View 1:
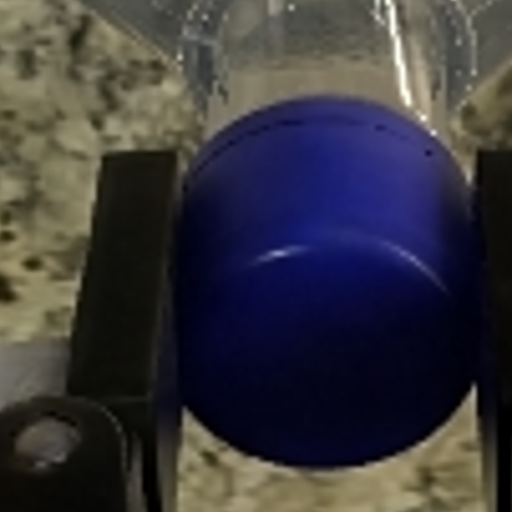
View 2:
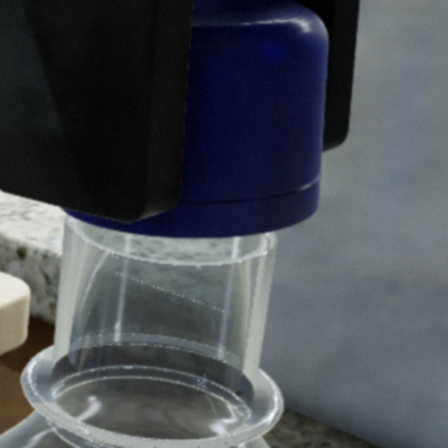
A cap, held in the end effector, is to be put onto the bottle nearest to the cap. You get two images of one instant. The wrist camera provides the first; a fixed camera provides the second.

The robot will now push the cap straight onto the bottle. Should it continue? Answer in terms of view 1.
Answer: No. Swing the cap's rear end 5° farther from the camera, pivoting on its leading end. Move the cap 1.9 mm closer to the camera. Then slide it straight on.
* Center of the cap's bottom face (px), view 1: (324, 222)
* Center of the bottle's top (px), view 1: (328, 181)
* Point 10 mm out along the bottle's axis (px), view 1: (328, 246)
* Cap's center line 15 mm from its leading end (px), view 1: (323, 316)
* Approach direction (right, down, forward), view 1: [-0.02, -0.59, 0.81]
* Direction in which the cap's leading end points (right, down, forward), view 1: [-0.02, -0.52, 0.85]
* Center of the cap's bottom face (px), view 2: (185, 200)
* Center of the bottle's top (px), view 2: (170, 229)
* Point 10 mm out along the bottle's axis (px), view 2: (179, 148)
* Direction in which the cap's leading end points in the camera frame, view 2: [0.00, 0.92, 0.40]
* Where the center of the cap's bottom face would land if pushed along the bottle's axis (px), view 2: (181, 234)
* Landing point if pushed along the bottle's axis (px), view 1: (324, 195)
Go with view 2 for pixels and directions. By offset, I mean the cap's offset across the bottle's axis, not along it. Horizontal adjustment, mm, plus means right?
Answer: -1.3 mm
